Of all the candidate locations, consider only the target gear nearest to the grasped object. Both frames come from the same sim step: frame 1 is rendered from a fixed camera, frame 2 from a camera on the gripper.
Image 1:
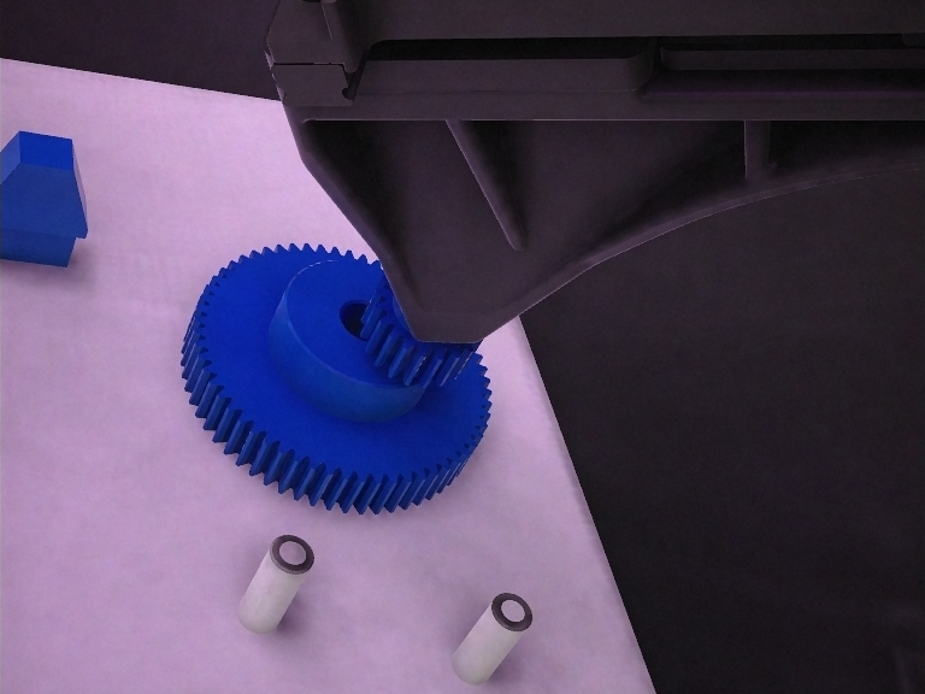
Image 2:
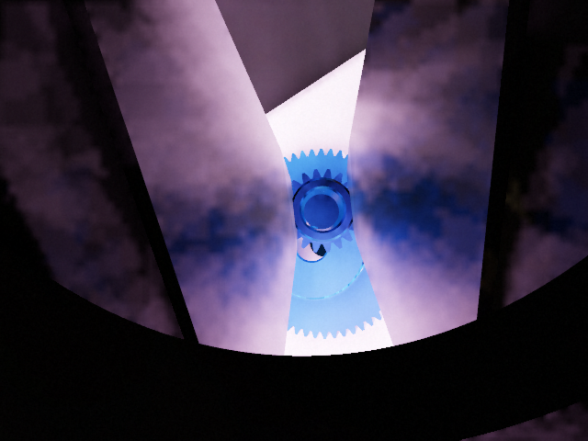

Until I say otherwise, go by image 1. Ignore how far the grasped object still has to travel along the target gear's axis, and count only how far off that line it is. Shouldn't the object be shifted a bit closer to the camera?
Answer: No
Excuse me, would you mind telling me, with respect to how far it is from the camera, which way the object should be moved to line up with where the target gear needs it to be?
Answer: Farther from the camera
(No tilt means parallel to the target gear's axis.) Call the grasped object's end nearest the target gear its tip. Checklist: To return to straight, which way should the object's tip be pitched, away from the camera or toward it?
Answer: The tip should be pitched 11.8° toward the camera.
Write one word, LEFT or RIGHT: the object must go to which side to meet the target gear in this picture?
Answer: LEFT
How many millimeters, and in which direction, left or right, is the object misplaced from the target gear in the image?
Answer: 10 mm, right
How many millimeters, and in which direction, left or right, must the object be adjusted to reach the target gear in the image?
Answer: 10 mm, left
